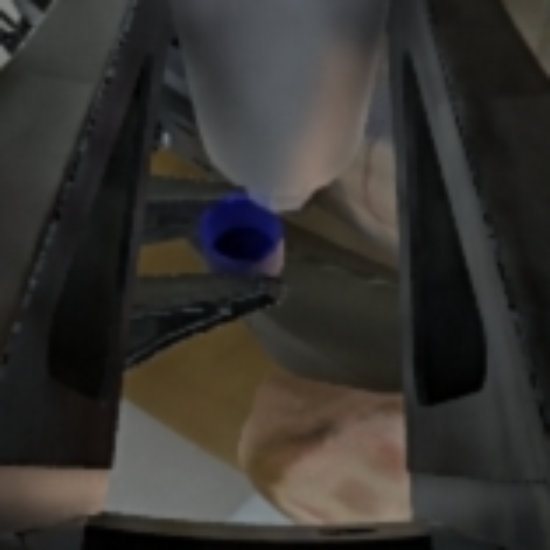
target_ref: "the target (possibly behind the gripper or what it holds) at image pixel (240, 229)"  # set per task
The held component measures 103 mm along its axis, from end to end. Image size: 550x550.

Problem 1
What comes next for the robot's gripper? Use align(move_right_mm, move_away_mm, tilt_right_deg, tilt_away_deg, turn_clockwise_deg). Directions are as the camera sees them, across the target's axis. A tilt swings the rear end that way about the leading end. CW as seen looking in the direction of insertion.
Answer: align(-8.4, -1.1, 1, 5, 0)
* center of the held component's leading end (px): (280,181)
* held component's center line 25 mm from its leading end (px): (279,139)

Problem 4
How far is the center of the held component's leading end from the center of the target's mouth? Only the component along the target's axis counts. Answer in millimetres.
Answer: Hard to tell at this size: roughly 18 to 39 mm. A closer look would help.
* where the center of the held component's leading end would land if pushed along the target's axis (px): (280,223)
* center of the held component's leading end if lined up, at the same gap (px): (235,187)
